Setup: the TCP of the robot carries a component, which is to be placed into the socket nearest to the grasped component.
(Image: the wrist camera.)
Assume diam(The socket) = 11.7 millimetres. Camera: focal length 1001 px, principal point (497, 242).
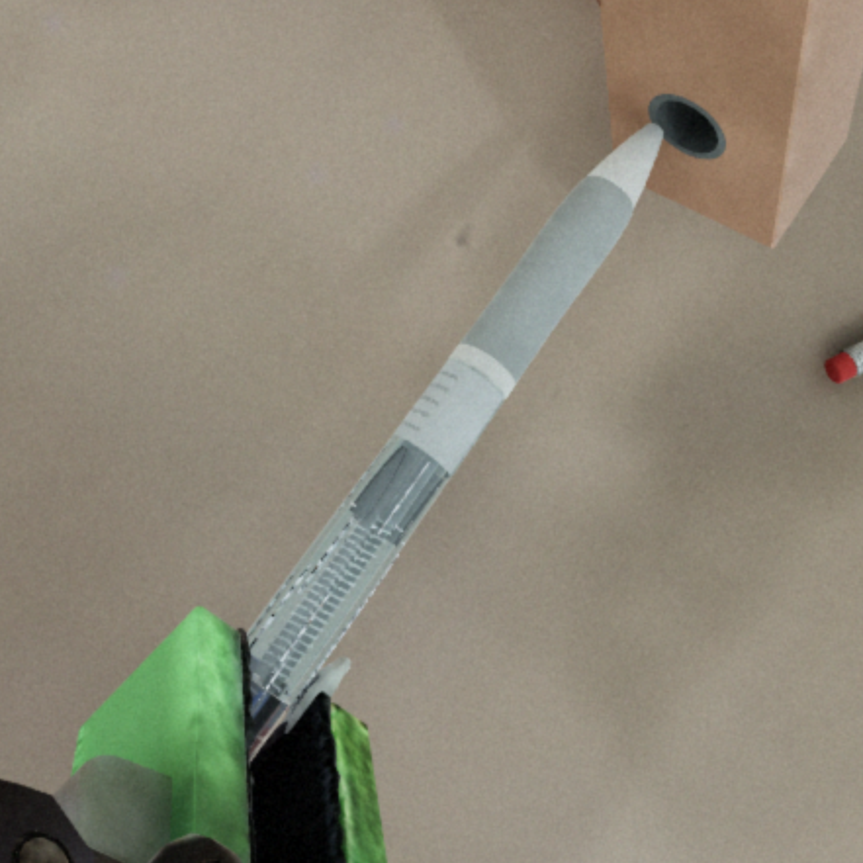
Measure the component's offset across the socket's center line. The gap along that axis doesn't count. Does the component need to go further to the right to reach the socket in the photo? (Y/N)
Y
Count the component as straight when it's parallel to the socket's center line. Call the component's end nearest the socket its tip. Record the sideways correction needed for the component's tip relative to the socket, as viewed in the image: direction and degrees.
Right, 2°
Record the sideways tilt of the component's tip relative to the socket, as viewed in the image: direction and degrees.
Left, 2°
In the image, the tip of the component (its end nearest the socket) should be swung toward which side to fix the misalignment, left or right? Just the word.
right
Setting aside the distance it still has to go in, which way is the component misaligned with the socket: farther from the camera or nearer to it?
Farther
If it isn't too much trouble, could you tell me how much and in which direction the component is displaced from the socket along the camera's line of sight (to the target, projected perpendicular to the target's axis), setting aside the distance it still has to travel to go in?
5.8 mm away from the camera
